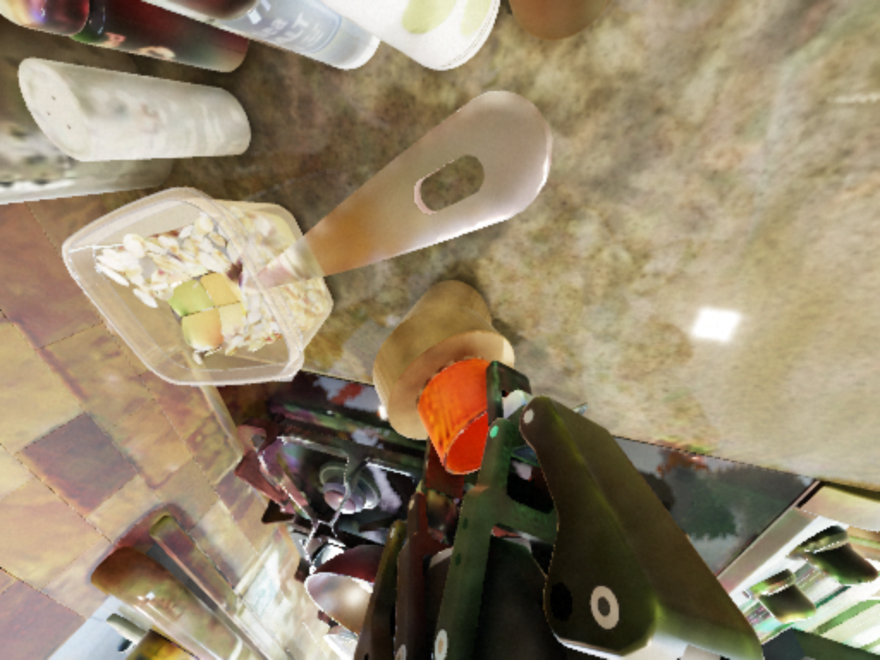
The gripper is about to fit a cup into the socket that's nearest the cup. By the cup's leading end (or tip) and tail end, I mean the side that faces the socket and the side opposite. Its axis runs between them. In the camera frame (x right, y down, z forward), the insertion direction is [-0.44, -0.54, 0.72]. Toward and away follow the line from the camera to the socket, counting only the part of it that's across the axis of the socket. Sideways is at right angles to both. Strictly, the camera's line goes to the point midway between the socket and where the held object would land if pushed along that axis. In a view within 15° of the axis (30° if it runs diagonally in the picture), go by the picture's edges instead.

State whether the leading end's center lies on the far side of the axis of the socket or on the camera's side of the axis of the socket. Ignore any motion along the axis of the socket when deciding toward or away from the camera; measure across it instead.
Camera's side
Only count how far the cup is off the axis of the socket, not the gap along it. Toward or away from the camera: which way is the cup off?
Toward the camera
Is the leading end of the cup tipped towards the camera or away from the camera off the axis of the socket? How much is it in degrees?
1.4° towards
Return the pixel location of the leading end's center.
[457, 391]
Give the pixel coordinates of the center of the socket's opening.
[456, 390]
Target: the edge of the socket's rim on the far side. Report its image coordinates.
[469, 409]
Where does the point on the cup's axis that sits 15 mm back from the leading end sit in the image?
[470, 410]
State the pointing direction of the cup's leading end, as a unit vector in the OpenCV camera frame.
[-0.45, -0.55, 0.70]
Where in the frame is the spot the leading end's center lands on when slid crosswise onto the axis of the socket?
[461, 398]
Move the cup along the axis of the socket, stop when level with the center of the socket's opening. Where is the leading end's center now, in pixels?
[451, 383]
